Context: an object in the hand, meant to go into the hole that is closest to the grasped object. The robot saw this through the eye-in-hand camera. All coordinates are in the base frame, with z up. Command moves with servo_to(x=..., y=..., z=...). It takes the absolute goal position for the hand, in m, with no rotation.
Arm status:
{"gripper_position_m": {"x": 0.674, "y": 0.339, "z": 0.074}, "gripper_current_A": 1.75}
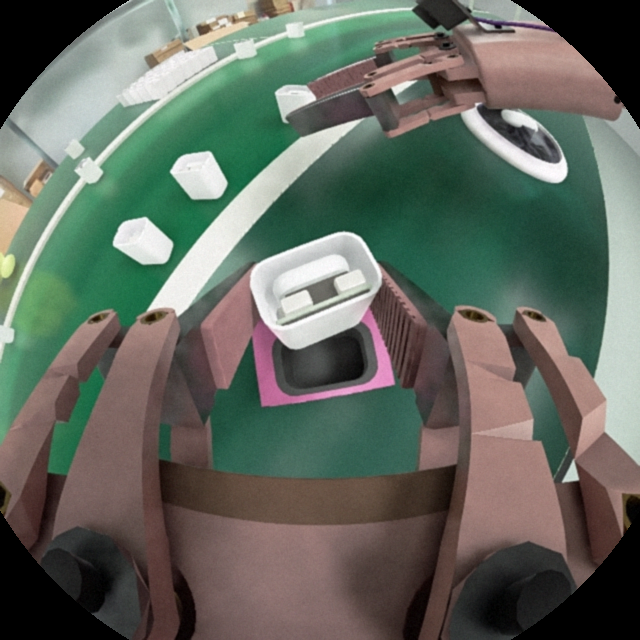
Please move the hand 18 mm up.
servo_to(x=0.674, y=0.339, z=0.092)
